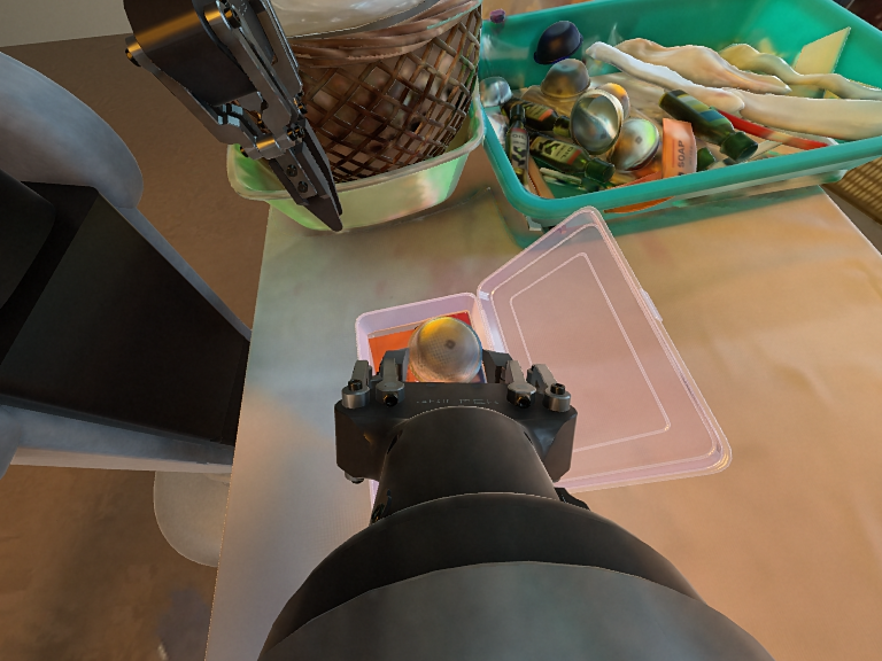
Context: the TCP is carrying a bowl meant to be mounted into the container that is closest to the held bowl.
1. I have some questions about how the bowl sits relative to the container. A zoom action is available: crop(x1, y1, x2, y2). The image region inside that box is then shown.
crop(140, 141, 660, 661)
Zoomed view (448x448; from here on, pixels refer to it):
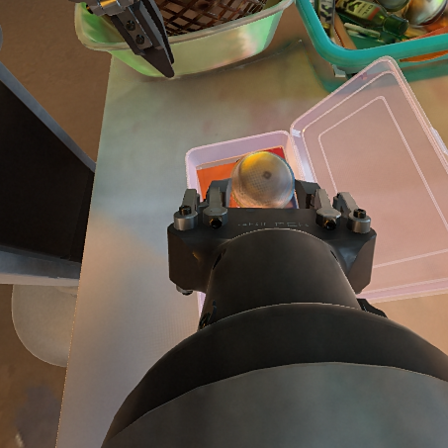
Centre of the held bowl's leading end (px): (262, 181)
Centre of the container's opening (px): (251, 215)
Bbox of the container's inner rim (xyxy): [186, 129, 335, 329]
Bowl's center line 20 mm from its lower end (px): (263, 174)
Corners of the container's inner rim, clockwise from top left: (186, 150), (287, 129), (335, 299), (203, 329)
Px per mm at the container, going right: 1.1
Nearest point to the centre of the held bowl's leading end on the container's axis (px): (249, 210)
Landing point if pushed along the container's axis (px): (263, 187)
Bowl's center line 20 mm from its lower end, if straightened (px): (261, 172)
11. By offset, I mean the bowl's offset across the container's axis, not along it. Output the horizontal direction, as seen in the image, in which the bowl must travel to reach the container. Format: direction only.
left
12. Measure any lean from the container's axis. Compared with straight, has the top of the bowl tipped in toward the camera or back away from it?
It has tipped 6 degrees in toward the camera.
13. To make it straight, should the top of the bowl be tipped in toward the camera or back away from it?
It should be tipped 6 degrees back away from the camera.
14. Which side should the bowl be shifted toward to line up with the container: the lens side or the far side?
the lens side
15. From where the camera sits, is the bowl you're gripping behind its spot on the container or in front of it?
Behind
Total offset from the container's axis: 2.8 cm
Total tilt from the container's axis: 8°
